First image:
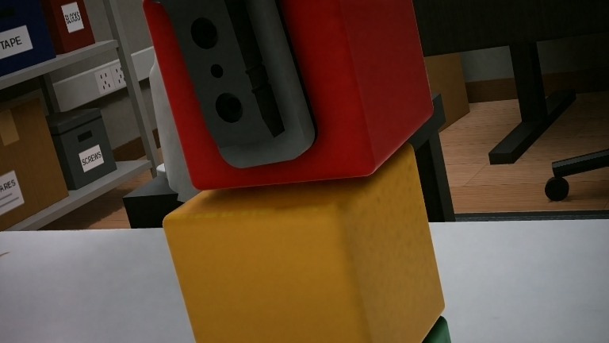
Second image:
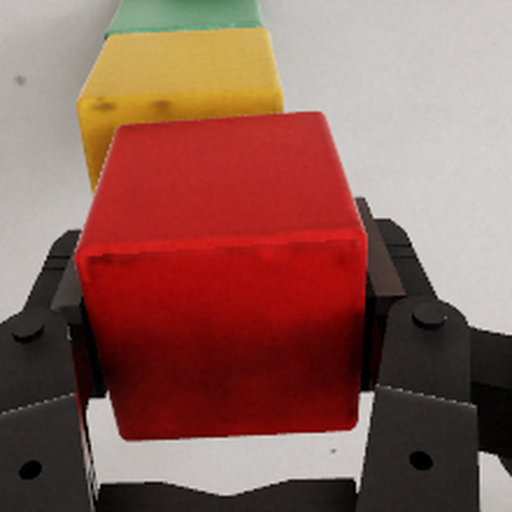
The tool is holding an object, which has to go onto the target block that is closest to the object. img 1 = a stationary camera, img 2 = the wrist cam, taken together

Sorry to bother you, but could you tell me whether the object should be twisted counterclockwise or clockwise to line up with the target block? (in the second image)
Clockwise
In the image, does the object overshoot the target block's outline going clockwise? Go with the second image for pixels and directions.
No.
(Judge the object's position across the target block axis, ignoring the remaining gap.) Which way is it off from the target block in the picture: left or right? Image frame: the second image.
Right
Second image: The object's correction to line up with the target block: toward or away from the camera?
Toward
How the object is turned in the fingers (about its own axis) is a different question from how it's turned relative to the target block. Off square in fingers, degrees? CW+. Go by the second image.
-2°
